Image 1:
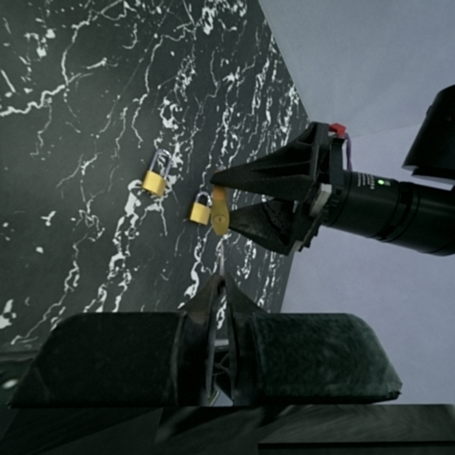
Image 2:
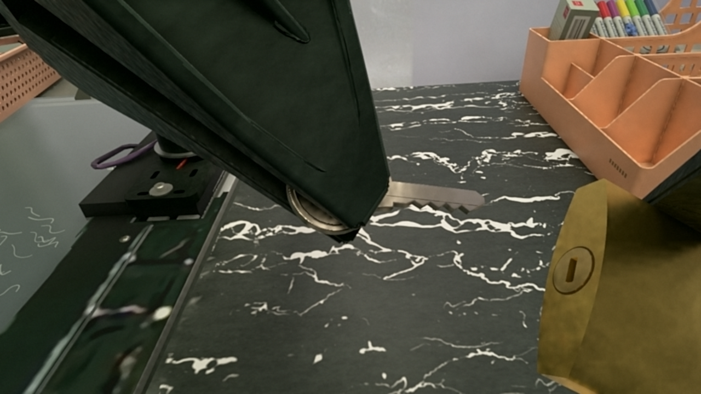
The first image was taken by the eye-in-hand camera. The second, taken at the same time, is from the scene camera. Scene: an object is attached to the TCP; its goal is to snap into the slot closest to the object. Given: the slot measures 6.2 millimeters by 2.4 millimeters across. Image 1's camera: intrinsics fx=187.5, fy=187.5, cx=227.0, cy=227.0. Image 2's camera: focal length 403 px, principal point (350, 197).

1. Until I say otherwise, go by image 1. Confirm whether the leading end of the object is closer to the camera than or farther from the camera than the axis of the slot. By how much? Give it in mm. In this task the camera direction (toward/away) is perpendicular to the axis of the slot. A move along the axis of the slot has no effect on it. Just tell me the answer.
Closer, 3.5 mm
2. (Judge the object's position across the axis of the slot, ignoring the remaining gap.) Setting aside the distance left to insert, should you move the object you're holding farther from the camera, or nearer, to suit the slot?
Farther
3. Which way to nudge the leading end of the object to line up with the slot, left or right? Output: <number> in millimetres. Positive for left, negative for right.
2.6
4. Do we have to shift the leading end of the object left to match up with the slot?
Yes
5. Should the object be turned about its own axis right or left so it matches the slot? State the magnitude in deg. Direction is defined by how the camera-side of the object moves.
Right, 12 degrees
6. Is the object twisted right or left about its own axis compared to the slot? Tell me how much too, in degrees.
Left, 12 degrees
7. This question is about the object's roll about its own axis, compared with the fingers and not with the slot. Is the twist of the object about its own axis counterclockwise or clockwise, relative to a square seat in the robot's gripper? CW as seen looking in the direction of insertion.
Counterclockwise
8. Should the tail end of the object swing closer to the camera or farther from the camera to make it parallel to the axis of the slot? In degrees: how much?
Closer, 22 degrees
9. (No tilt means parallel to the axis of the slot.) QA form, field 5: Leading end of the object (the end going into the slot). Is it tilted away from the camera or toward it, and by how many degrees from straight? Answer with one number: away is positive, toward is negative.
-22°
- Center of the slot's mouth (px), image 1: (220, 219)
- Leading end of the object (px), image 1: (222, 242)
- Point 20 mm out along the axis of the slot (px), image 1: (219, 238)
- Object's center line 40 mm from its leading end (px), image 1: (221, 296)
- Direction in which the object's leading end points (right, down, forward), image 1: [0.01, -0.96, 0.28]
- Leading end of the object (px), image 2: (482, 201)
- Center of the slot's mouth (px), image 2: (571, 269)
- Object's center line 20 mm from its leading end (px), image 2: (394, 191)
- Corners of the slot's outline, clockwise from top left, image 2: (570, 258), (578, 256), (573, 282), (565, 283)
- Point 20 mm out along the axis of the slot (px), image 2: (496, 230)
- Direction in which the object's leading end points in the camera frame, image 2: [0.97, 0.10, 0.23]
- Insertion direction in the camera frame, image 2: [0.89, 0.45, 0.11]
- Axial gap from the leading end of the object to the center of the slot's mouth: 26.4 mm
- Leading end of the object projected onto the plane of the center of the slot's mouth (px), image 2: (584, 254)
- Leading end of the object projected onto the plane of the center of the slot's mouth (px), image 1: (223, 217)
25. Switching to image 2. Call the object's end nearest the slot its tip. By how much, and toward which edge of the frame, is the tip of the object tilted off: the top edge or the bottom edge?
19° toward the top edge
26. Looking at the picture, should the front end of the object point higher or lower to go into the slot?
lower
